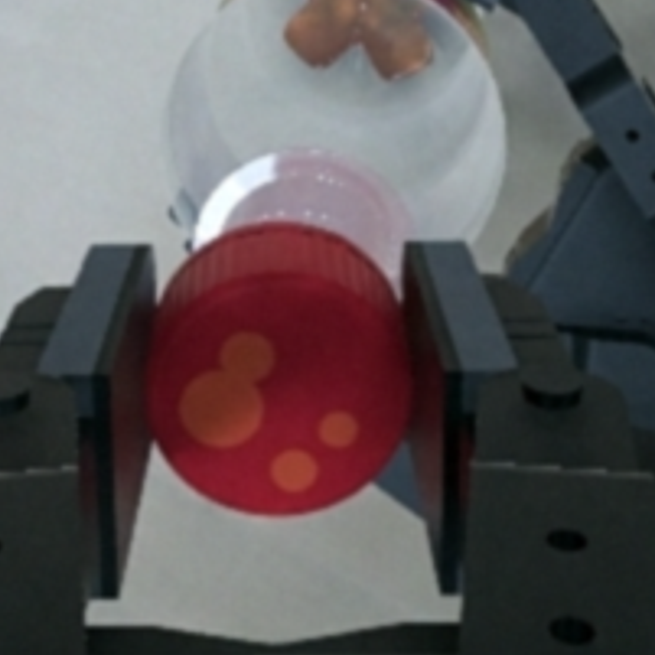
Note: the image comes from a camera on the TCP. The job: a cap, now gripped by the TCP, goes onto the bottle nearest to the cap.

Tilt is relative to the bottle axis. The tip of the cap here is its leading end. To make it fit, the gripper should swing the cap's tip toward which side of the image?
Right
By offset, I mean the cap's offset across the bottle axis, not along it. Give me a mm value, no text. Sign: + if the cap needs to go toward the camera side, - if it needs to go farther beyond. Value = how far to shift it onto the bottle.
-4.8
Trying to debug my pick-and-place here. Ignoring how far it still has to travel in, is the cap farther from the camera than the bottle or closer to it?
Closer
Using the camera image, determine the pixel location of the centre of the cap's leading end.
[278, 339]
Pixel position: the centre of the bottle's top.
[295, 297]
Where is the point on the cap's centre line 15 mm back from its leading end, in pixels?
[280, 399]
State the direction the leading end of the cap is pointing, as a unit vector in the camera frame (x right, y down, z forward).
[-0.02, -0.24, 0.97]
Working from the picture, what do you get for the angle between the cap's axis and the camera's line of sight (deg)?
24.7°
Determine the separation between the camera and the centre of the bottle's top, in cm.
18.9 cm
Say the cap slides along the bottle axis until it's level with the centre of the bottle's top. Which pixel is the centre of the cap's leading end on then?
[294, 263]
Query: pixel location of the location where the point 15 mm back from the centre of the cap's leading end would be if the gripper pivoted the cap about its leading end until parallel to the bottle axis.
[266, 398]
